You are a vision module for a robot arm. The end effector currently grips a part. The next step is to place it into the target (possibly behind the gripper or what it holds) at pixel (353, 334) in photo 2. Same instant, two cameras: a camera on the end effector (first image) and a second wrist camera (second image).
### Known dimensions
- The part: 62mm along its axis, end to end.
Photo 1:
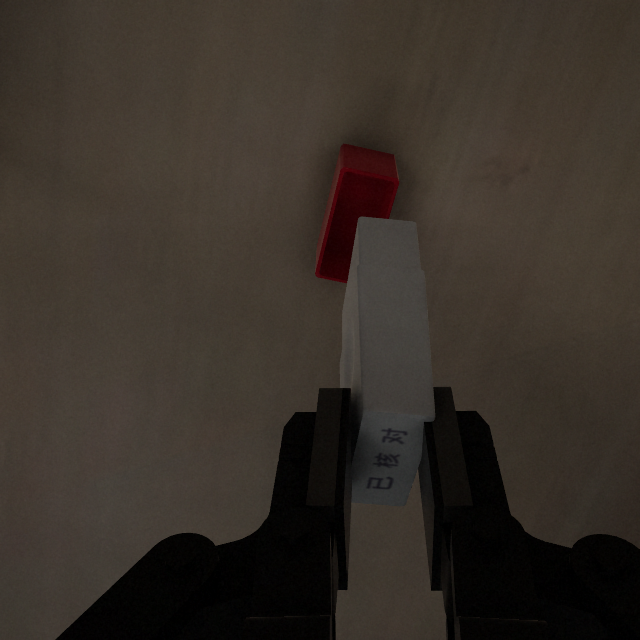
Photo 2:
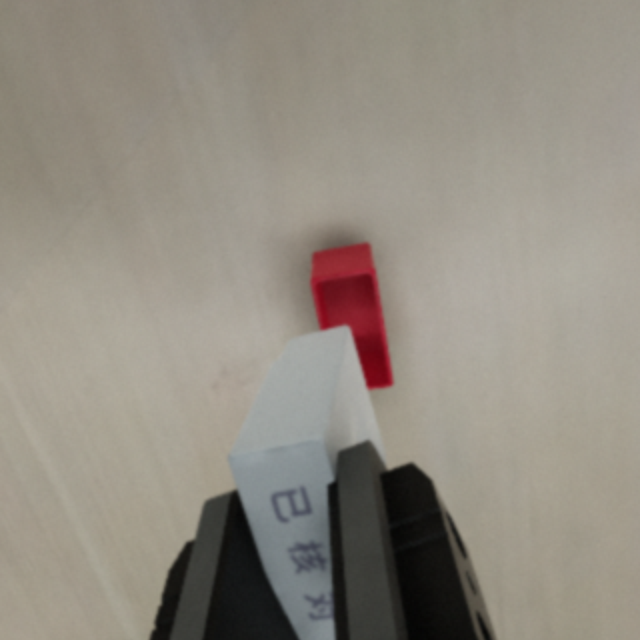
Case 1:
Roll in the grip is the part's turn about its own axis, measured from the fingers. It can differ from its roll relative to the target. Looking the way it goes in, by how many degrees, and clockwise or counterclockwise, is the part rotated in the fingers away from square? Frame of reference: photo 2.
It's rotated 9.3° clockwise away from square.
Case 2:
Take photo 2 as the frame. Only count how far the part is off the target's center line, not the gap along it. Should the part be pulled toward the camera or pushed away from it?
pulled
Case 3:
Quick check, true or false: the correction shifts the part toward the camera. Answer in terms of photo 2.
True
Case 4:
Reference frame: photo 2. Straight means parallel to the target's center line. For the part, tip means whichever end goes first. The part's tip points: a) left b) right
b
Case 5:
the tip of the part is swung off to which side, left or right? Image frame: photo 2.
right
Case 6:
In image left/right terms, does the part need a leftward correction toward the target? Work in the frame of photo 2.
No
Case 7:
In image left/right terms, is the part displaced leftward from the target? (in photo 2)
Yes
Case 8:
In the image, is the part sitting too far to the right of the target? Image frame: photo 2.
No
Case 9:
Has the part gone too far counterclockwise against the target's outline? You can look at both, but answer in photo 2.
Yes
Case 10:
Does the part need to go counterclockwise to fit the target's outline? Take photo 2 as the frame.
No
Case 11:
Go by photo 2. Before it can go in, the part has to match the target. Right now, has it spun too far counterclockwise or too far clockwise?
counterclockwise
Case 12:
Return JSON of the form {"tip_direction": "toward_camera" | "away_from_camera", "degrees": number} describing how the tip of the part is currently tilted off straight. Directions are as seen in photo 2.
{"tip_direction": "away_from_camera", "degrees": 12.5}
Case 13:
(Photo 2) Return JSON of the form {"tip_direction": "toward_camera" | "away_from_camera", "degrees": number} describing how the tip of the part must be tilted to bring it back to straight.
{"tip_direction": "toward_camera", "degrees": 12.5}
